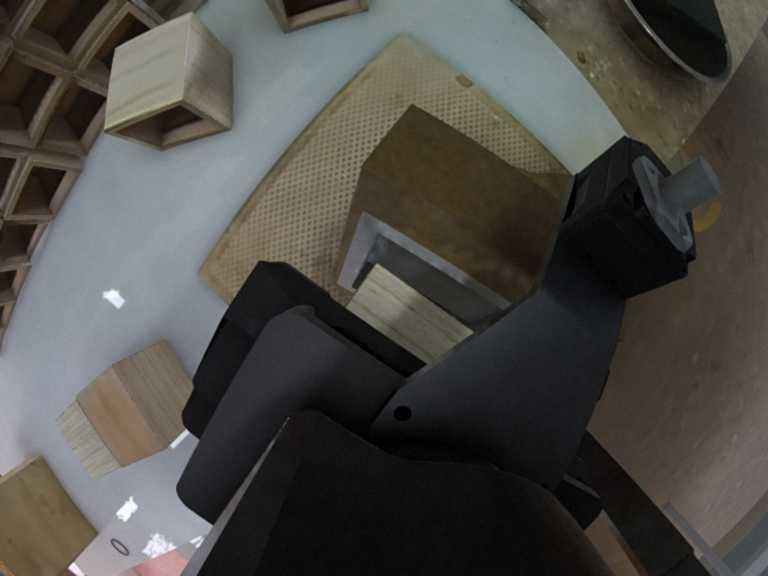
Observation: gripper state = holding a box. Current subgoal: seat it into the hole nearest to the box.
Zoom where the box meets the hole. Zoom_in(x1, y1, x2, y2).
zoom_in(320, 90, 690, 460)
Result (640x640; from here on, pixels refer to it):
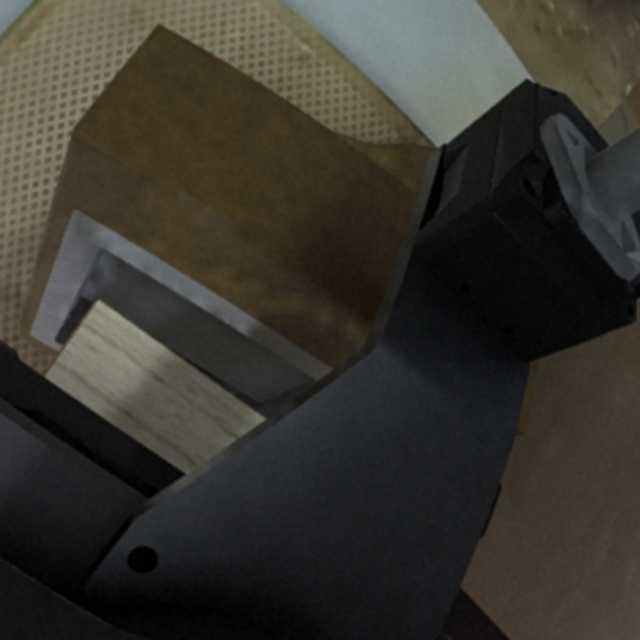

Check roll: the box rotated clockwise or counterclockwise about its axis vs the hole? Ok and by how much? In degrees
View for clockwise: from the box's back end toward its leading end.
0°

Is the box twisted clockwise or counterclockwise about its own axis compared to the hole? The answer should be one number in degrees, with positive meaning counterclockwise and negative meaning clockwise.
0

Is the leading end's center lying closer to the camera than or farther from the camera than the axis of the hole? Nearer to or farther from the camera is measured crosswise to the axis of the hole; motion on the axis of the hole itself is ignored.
farther

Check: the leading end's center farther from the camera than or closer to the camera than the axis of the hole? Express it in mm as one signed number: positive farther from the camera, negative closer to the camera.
4

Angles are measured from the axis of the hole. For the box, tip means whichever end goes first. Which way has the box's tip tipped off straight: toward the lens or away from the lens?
Toward the lens, by 2°.

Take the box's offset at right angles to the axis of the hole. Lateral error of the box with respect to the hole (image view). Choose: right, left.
Right

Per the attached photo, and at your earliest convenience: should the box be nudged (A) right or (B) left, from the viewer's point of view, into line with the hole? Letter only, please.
B

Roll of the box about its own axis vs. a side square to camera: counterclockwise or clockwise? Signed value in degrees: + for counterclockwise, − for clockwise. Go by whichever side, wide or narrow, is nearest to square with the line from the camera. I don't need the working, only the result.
-12

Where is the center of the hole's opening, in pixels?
(186, 371)

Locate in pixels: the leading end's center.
(179, 410)

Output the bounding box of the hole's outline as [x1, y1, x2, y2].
[53, 246, 367, 448]

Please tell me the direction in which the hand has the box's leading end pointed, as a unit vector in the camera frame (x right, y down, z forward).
[0.54, -0.79, 0.30]

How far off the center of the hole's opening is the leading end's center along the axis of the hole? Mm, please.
11 mm

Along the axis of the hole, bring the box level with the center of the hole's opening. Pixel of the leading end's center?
(194, 380)

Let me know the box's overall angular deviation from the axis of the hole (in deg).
5
